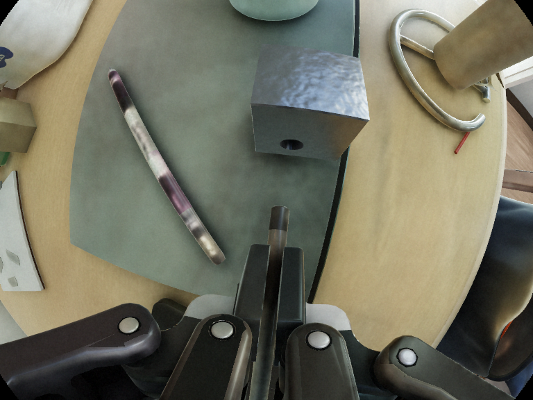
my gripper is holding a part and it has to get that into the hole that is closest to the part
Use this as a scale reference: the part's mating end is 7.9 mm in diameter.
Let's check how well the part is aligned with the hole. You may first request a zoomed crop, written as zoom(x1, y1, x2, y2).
zoom(180, 90, 380, 290)
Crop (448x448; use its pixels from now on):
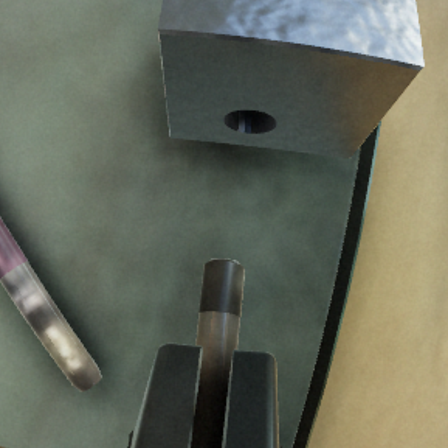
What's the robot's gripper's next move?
Tilt the part's rear end 7 degrees further from the camera, pivoting on its leading end. Move the part 2.6 mm to the right and 4.2 mm nearer to the camera. Then guide it straight in.
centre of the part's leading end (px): (224, 262)
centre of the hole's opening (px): (250, 122)
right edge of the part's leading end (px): (245, 264)
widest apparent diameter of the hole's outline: 54 px
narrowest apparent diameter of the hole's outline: 23 px
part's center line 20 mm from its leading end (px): (214, 368)
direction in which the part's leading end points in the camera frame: [0.11, -0.94, 0.32]
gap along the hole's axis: 27.5 mm
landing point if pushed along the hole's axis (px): (236, 130)
